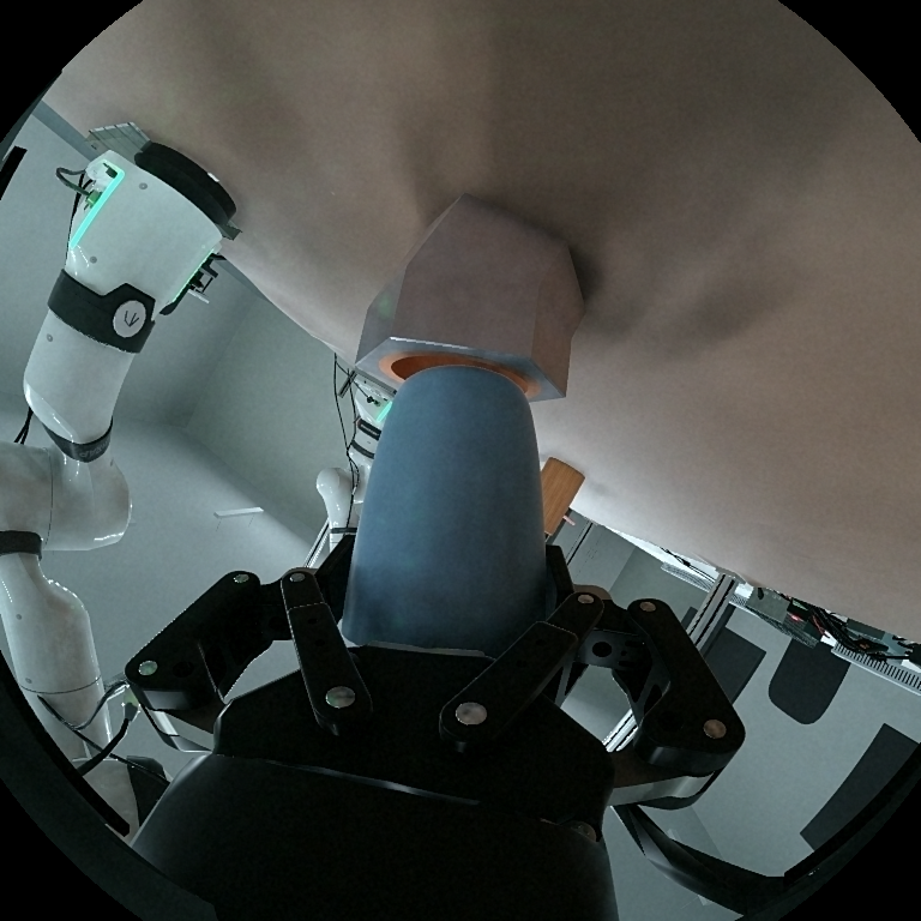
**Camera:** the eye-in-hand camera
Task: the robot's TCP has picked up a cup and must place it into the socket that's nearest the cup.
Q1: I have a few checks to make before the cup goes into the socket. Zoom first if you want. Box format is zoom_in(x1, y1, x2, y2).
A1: zoom_in(150, 310, 650, 810)
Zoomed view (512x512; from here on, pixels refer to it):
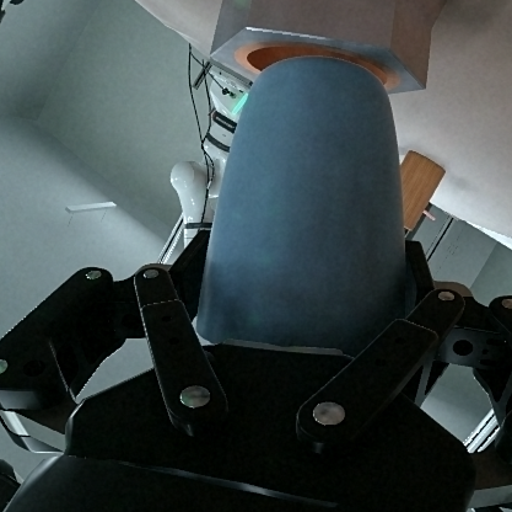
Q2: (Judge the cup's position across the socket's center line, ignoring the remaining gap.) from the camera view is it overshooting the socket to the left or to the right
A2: to the right
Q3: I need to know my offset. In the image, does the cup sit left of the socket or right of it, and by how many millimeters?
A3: Right of it, 2.6 mm
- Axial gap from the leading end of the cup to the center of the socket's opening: 7.4 mm
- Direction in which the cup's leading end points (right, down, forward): [0.08, -0.96, 0.27]
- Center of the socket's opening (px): (316, 71)
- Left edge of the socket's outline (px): (247, 60)
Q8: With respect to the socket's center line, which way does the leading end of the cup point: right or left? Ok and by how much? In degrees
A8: 4° left
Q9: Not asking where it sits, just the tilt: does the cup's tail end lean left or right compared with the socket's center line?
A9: Right
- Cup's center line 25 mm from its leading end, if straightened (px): (311, 138)
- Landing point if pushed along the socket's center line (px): (323, 64)
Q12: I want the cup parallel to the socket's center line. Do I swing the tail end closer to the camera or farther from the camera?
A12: Farther
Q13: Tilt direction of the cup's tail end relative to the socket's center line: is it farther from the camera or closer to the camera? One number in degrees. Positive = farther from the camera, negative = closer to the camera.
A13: -13
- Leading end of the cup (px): (321, 81)
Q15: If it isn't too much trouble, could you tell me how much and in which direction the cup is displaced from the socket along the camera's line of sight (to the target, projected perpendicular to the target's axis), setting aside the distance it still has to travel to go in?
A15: 12.3 mm toward the camera
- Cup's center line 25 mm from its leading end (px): (316, 136)
